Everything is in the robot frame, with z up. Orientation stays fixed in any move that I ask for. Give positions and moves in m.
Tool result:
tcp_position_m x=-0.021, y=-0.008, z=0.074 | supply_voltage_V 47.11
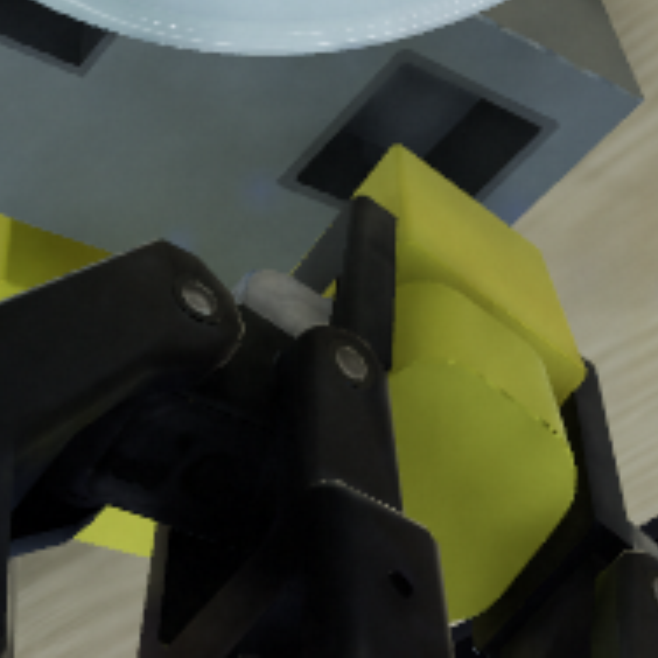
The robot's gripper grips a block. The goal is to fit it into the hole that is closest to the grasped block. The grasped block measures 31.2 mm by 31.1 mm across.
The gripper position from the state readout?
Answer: x=-0.021, y=-0.008, z=0.074
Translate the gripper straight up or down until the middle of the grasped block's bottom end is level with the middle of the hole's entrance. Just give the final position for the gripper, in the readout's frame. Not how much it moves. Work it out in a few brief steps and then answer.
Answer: Now at x=-0.021, y=-0.008, z=0.074
Move by x=0.000, y=0.000, z=-0.023
x: -0.021 + 0.000 = -0.021
y: -0.008 + 0.000 = -0.008
z: 0.074 - 0.023 = 0.051
=> x=-0.021, y=-0.008, z=0.051
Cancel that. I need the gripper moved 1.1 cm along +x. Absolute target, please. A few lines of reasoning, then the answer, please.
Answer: Now at x=-0.021, y=-0.008, z=0.074
Move by x=0.011, y=0.000, z=0.000
x: -0.021 + 0.011 = -0.010
y: -0.008 + 0.000 = -0.008
z: 0.074 + 0.000 = 0.074
=> x=-0.010, y=-0.008, z=0.074
